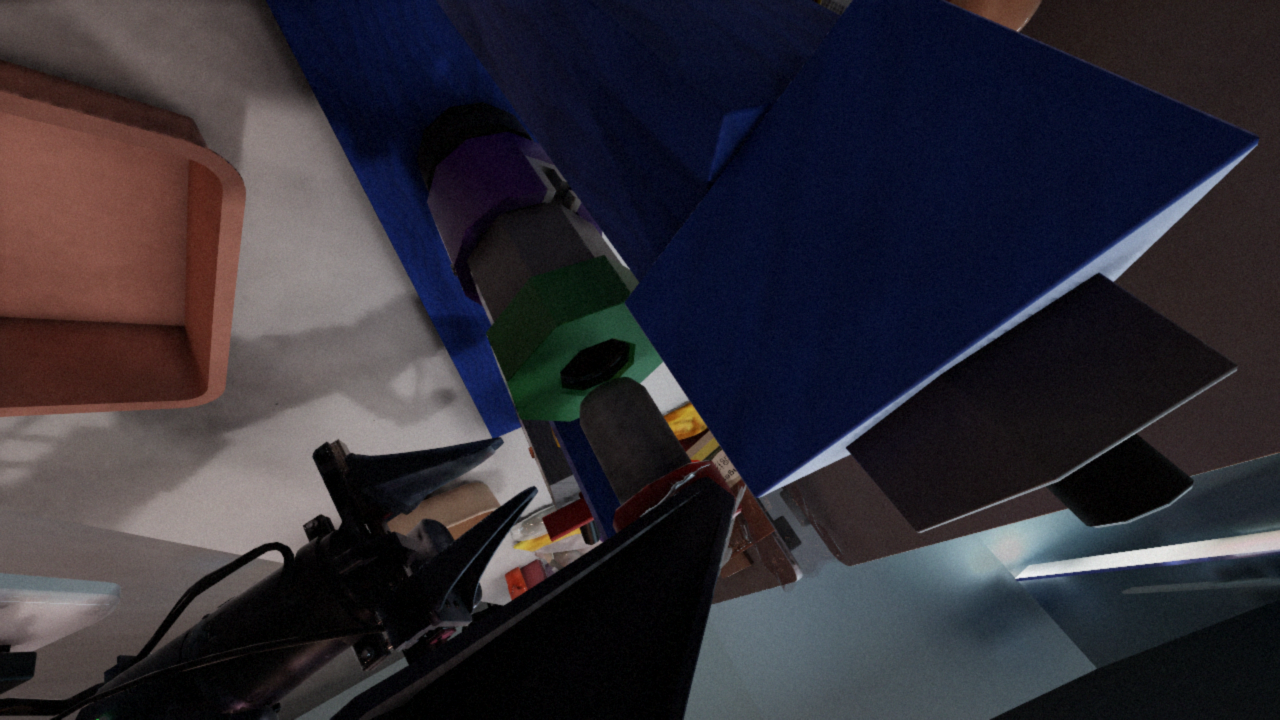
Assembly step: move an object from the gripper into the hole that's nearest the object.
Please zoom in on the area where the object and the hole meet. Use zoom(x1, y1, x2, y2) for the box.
zoom(490, 260, 770, 540)
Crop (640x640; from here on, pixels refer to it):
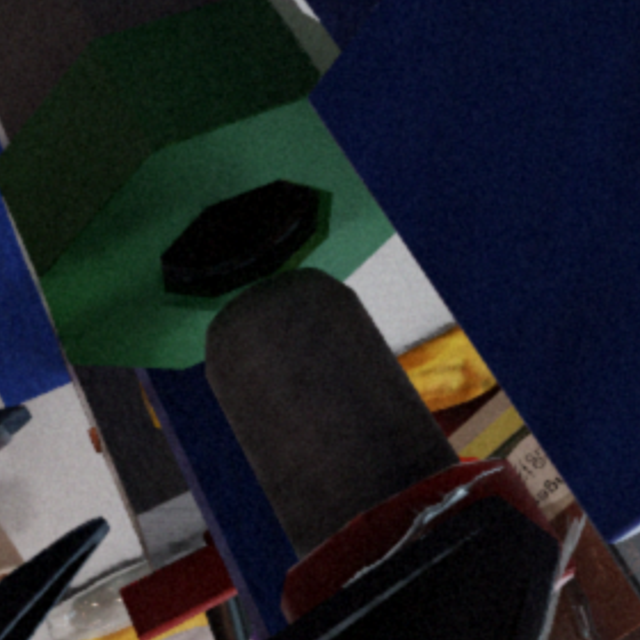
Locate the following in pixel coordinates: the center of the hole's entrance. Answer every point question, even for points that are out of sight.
[246, 246]
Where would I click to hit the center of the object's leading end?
[268, 310]
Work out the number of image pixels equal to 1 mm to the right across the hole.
6.4
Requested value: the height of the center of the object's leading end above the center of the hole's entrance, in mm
12.7
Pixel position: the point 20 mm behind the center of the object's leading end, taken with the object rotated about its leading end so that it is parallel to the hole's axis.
[331, 423]
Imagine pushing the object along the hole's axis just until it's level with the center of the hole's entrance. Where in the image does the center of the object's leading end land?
[232, 246]
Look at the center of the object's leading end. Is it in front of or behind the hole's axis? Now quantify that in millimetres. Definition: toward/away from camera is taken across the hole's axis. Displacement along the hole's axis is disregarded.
2.4 mm in front
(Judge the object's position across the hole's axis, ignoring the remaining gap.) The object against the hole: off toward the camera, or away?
toward the camera
